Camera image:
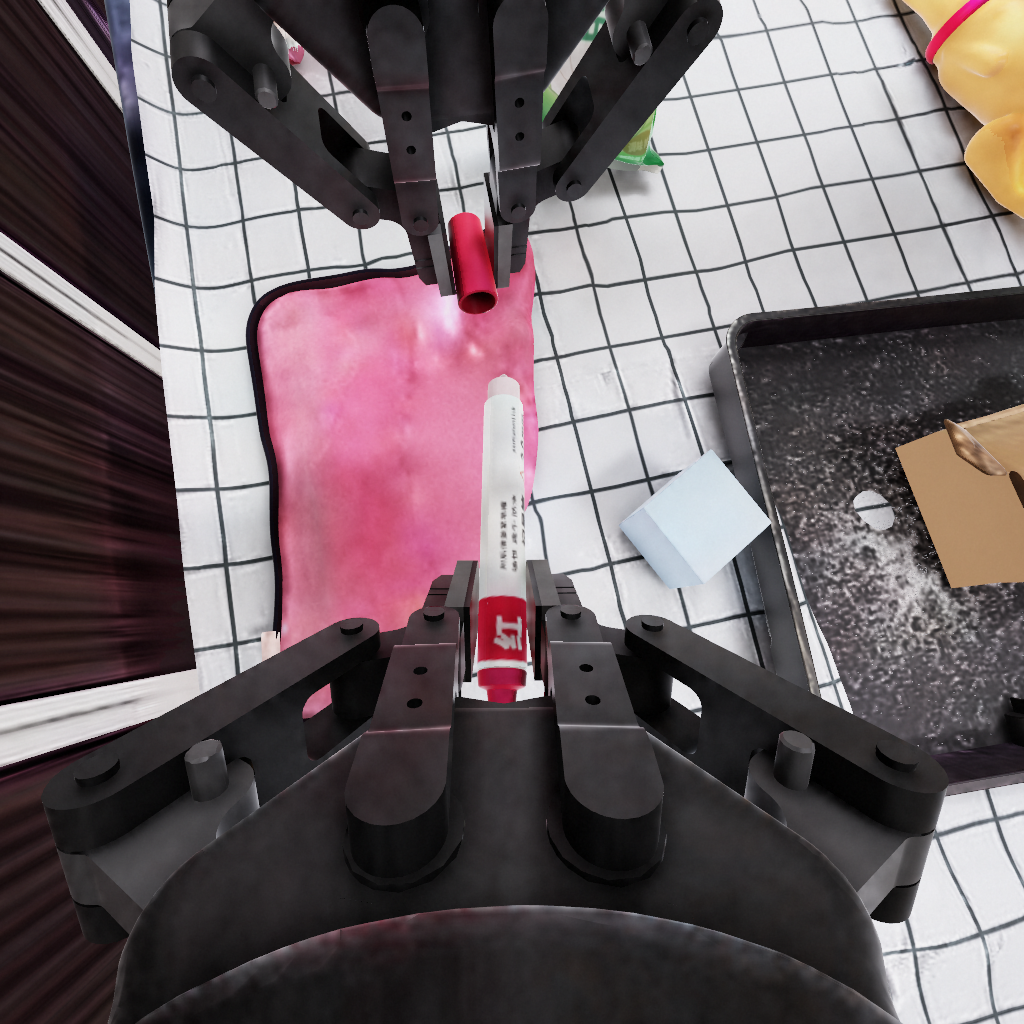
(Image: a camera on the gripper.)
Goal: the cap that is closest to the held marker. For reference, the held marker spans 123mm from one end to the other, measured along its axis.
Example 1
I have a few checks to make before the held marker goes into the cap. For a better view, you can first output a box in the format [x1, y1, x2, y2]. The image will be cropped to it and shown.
[370, 240, 660, 530]
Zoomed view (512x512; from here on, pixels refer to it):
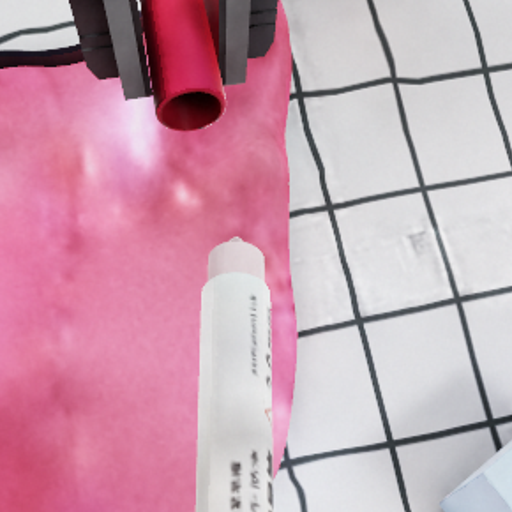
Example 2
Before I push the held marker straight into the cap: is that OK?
No. Tilt the held marker's tail end 9° right and 16° away from the camera, pivoting on its leading end. Shift the held marker 4.7 mm left and 5.3 mm towards the camera. Then push it straight in.
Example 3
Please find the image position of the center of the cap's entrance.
[191, 111]
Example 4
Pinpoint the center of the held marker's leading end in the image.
[236, 239]
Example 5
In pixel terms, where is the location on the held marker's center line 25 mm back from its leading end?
[235, 329]
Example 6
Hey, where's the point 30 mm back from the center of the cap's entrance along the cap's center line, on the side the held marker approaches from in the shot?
[213, 232]
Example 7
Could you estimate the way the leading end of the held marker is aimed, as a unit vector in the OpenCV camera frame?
[0.00, -0.90, 0.43]
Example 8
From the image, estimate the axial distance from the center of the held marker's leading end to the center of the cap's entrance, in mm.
30.0
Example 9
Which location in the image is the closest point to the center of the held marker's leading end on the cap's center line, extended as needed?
[213, 232]
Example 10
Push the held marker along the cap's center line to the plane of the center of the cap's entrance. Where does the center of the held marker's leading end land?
[213, 120]
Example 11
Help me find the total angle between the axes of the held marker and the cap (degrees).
19
